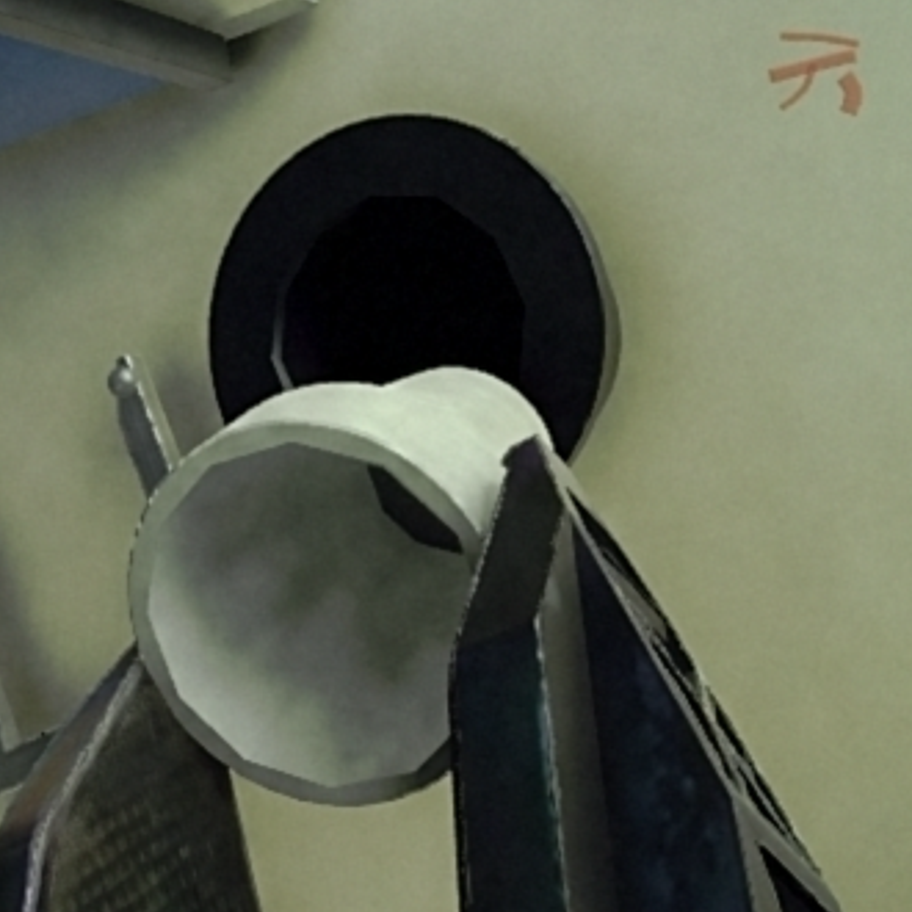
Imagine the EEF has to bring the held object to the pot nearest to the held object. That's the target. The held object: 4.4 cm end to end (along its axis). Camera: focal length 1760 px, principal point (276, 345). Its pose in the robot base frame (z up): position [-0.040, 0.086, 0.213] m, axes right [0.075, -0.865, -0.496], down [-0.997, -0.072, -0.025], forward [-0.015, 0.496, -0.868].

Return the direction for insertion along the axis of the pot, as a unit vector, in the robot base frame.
[0.00, 0.00, -1.00]

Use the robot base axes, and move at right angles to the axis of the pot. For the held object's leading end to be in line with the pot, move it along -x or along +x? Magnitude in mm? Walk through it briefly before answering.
Move down in the image ≈ -13.9 mm, along [-1.00, -0.09, 0.00]
Move farther from the camera ≈ 13.9 mm, along [-0.09, 1.00, 0.00]
x: -13.9 × -1.0 + 13.9 × -0.09 = 12.6 mm
Final answer: 12.6 mm +x

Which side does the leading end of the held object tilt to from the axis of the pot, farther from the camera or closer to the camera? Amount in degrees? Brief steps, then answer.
Leading end at (459, 462)
30 mm back along its center line: (367, 559)
If it were straight, that would be at (321, 473)
The difference has a component of 39.6 px closer to the camera
At about 10.12 px/mm, that's 39.6 / 10.12 = 3.9 mm
Its rear end leans asin(3.9 / 30) = 7° that way, so its leading end points farther from the camera
Final answer: 7 deg farther

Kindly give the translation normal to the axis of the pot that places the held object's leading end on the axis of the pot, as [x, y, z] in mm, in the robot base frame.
[12.7, 15.1, 0.0]

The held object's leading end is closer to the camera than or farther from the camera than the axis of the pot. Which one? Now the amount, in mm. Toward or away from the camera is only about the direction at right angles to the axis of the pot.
13.9 mm closer

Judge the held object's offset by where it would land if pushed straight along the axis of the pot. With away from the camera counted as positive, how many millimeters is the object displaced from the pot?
-13.9 mm

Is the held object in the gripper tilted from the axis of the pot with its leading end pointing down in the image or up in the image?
up

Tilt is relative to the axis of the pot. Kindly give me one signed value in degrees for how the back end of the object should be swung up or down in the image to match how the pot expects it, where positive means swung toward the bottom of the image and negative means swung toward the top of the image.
-14°

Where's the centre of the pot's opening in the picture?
(393, 332)

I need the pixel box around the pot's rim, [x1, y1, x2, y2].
[277, 200, 518, 467]

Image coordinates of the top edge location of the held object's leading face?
(452, 365)

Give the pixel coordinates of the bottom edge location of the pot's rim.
(393, 468)

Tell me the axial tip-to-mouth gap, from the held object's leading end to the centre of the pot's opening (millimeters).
13.2

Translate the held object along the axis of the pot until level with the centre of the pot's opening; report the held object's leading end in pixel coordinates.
(508, 458)
